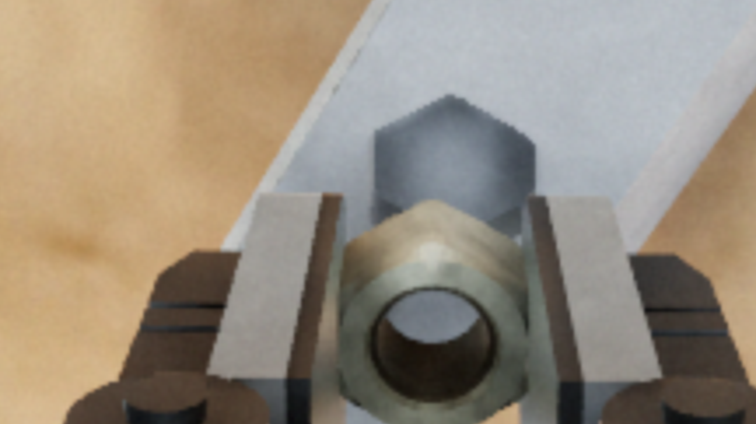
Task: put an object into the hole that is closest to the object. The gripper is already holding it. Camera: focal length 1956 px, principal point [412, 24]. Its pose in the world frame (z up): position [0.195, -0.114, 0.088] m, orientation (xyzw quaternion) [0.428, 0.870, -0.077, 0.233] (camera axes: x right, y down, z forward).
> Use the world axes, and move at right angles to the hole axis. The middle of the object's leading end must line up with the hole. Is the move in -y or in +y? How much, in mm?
+y, 0.8 mm
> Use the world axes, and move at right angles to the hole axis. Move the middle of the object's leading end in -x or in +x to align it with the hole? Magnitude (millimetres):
+x, 1.4 mm
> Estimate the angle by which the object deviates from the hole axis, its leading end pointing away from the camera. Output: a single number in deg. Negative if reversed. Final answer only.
6
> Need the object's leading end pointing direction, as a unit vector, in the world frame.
[0.11, -0.48, -0.87]
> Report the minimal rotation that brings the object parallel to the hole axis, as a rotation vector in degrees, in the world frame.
[1, 6, -3]
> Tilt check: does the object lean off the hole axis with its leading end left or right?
left
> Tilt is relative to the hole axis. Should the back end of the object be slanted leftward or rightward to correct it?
It should be slanted leftward.
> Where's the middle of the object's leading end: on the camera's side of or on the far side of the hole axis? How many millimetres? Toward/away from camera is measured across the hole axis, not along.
camera's side, 1.6 mm
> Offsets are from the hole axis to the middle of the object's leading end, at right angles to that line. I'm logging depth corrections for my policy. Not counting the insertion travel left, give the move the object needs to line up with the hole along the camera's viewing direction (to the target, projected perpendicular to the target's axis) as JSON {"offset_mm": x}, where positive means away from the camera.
{"offset_mm": 1.6}
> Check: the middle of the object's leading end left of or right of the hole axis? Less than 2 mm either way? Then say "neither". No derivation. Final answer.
neither
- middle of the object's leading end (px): [432, 291]
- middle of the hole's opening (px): [450, 182]
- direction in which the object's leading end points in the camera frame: [0.01, -0.27, 0.96]
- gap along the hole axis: 24.3 mm
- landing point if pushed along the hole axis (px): [450, 166]
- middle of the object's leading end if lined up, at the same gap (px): [432, 309]
